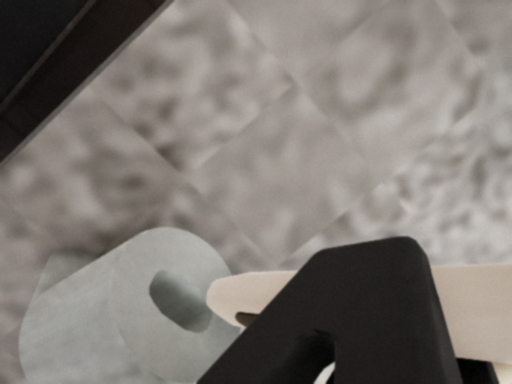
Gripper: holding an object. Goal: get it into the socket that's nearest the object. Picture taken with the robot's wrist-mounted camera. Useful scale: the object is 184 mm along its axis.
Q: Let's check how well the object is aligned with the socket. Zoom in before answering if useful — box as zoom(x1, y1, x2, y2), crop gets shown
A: zoom(100, 224, 260, 384)
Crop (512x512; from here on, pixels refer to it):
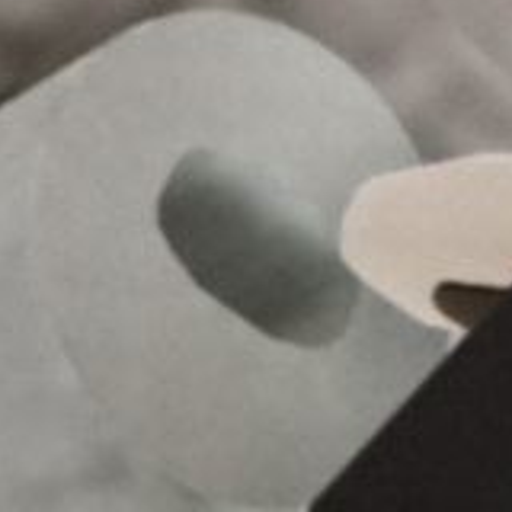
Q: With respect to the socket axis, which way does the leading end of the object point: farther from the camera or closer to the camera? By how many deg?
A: farther, 5 degrees
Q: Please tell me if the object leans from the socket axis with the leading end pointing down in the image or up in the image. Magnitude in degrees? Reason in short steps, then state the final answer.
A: Leading end at (370, 250)
10 mm back along its center line: (500, 255)
If it were straight, that would be at (496, 199)
The difference has a component of 52.7 px down in the image
At about 20.67 px/mm, that's 52.7 / 20.67 = 2.5 mm
Its rear end leans asin(2.5 / 10) = 14° that way, so its leading end points up in the image
So: up, 14 degrees
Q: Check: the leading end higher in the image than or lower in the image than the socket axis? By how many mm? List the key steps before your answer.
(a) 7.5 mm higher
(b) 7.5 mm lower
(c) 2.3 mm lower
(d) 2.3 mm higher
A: Leading end at (370, 250), socket at (262, 248)
Gap along the axis ≈ 7.1 mm
Pushed straight in, it lands at (290, 282)
Its miss has a component of 42.4 px down in the image
Scale that way ≈ 18.33 px/mm
Offset = 42.4 / 18.33 = 2.3 mm
So: c
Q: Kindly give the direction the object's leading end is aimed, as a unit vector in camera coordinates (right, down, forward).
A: [-0.69, 0.11, 0.72]
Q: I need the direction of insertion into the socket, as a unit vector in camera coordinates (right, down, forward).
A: [-0.67, 0.37, 0.64]
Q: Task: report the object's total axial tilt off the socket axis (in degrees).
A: 16 degrees
